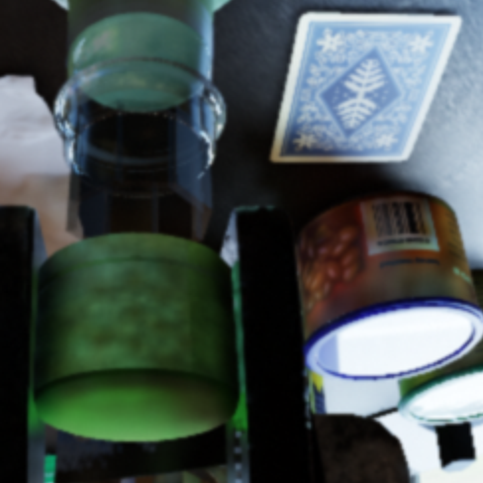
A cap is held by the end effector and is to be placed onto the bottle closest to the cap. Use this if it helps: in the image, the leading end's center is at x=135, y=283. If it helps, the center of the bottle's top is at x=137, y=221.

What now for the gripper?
It's lined up and straight, so slide it straight on.
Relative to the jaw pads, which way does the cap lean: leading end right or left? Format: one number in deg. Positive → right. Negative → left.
0.5
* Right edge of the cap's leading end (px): x=234, y=282
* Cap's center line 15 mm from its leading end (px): x=135, y=390
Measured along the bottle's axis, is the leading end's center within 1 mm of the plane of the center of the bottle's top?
No
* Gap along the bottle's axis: 9.8 mm
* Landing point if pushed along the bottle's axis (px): x=136, y=221
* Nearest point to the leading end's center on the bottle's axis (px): x=136, y=283
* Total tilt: 0.9°
